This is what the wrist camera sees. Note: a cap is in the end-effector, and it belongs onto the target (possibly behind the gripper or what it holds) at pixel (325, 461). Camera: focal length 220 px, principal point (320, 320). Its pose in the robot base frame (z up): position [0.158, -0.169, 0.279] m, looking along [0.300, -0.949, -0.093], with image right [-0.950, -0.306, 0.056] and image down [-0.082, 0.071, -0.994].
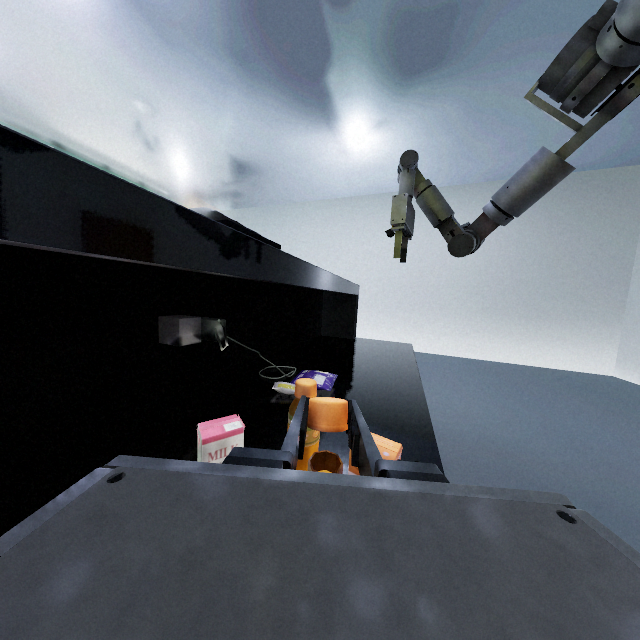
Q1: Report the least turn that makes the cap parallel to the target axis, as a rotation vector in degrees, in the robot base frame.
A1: [-17, -5, 0]
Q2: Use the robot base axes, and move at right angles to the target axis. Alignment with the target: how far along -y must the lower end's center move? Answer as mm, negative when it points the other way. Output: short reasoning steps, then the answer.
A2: Move right ≈ 0.2 mm, along [-0.97, -0.24, 0.00]
Move farther from the camera ≈ -6.8 mm, along [0.24, -0.97, 0.00]
y: 0.2 × -0.24 + -6.8 × -0.97 = 6.5 mm
=> -6.5
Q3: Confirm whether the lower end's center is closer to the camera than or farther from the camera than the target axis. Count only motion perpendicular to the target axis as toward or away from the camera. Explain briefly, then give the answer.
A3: Lower end at (327, 426), target at (325, 461)
Gap along the axis ≈ 23.0 mm
Pushed straight on, it lands at (325, 455)
Its miss has a component of 6.5 px farther from the camera
Scale that way ≈ 0.96 px/mm
Offset = 6.5 / 0.96 = 6.8 mm
=> Farther
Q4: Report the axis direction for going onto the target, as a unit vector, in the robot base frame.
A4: [0.00, 0.00, -1.00]
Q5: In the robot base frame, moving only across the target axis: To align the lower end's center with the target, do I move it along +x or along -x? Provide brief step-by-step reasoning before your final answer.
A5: Move right ≈ 0.2 mm, along [-0.97, -0.24, 0.00]
Move farther from the camera ≈ -6.8 mm, along [0.24, -0.97, 0.00]
x: 0.2 × -0.97 + -6.8 × 0.24 = -1.8 mm
=> -x
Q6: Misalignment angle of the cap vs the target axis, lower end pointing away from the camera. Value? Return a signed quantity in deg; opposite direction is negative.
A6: -18
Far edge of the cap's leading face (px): (327, 421)
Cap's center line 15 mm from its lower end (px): (328, 405)
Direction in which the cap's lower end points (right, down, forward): [-0.05, 0.98, -0.21]
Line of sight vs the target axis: 52°
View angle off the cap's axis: 77°
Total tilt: 18°
